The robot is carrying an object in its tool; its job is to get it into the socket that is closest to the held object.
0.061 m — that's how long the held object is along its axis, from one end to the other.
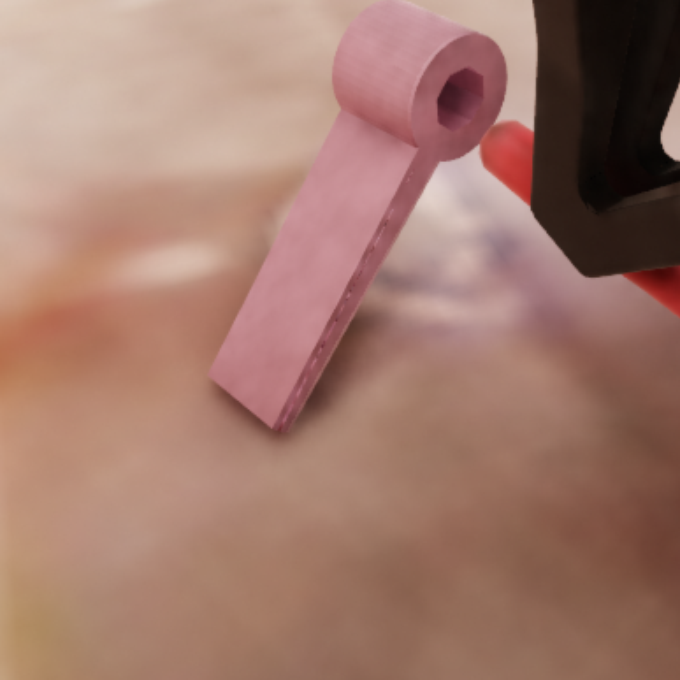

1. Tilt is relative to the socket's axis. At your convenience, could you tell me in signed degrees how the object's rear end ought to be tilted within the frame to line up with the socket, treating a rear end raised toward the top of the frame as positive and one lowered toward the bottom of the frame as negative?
+11°
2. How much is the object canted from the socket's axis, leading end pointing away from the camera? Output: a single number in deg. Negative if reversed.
-10
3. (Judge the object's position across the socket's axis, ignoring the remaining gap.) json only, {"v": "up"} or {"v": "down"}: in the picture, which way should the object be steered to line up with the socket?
{"v": "up"}
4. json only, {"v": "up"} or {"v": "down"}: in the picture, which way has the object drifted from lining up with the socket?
{"v": "down"}
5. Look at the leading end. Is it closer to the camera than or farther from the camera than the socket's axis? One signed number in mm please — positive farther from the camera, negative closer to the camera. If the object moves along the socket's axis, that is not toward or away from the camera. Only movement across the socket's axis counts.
+2.7
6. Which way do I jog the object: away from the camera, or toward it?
toward
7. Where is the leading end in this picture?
(486, 131)
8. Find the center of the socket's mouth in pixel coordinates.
(460, 99)
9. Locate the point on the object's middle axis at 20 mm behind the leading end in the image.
(577, 203)
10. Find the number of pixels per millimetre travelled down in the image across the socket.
6.3
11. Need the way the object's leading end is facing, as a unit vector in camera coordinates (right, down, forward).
[-0.70, -0.60, 0.39]
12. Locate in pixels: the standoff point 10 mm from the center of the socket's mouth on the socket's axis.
(505, 120)
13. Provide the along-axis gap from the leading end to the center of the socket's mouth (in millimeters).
5.4
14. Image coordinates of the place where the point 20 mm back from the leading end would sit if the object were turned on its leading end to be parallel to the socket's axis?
(580, 178)
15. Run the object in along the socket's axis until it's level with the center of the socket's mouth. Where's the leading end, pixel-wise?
(462, 120)
